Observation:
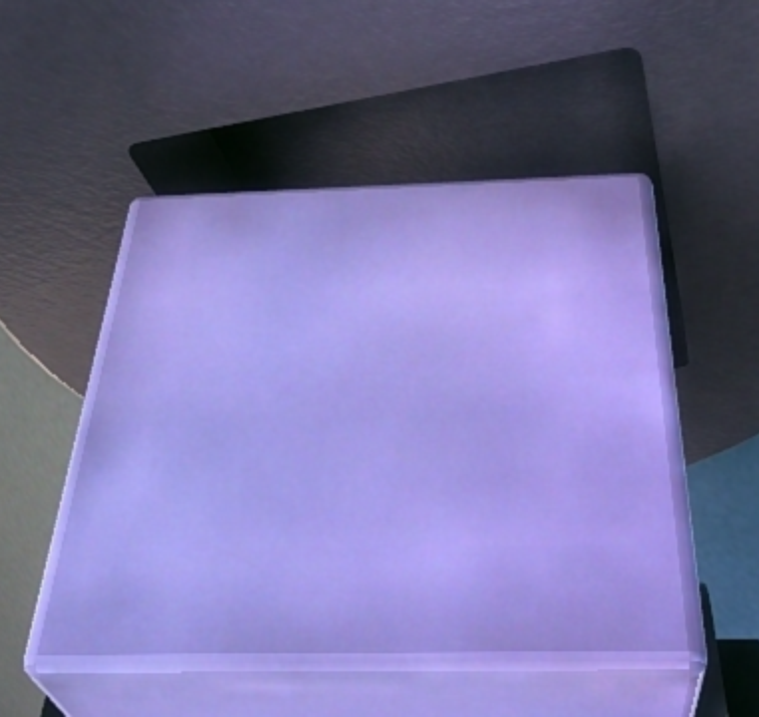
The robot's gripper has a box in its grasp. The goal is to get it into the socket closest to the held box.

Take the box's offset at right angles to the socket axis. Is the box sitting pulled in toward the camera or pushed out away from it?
Pushed out away from the camera, 3.9 mm.
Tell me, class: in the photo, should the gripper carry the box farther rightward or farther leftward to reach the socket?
It should carry it farther rightward.
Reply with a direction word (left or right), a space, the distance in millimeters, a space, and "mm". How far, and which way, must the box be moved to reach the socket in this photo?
right 2.5 mm
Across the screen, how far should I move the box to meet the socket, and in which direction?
2.5 mm to the right
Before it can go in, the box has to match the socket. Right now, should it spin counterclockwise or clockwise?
counterclockwise
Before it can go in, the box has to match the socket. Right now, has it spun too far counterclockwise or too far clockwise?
clockwise
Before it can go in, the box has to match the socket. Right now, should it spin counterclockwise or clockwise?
counterclockwise
